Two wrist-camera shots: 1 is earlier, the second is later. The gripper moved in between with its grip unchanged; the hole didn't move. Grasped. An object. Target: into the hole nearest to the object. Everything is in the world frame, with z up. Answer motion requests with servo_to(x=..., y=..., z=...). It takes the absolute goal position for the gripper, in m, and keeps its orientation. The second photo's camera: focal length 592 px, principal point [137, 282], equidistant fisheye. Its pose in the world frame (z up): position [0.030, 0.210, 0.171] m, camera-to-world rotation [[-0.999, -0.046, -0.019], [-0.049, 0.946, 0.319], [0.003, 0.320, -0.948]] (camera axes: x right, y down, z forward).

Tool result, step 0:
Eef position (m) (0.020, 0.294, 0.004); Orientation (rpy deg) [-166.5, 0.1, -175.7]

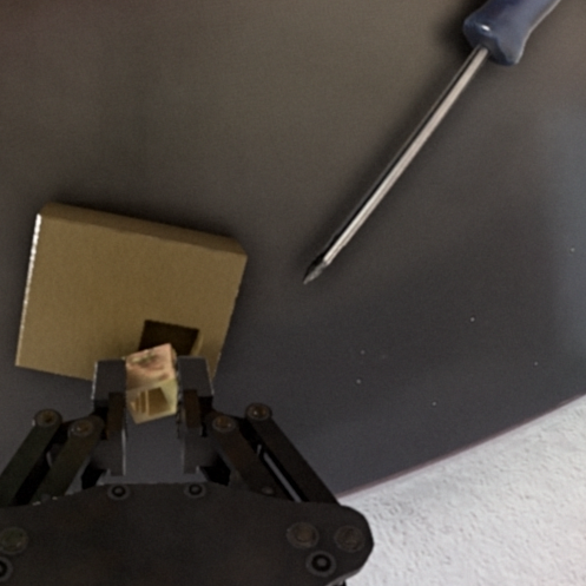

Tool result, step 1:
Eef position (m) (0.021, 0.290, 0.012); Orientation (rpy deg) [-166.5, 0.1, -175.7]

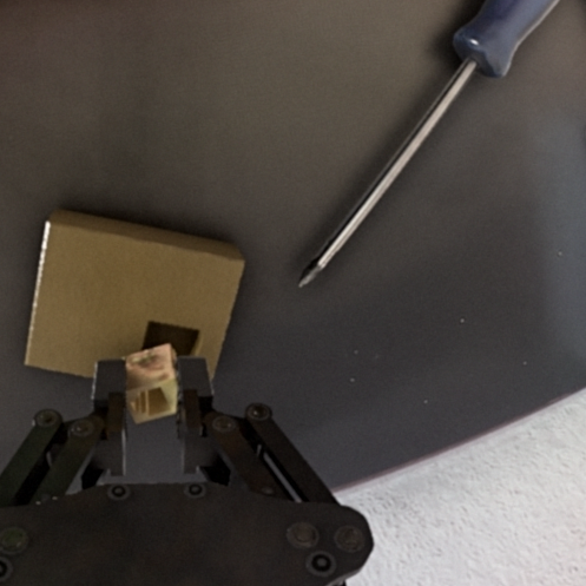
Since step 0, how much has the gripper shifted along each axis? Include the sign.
(0.001, -0.004, 0.008)

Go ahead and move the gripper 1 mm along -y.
servo_to(x=0.021, y=0.289, z=0.012)
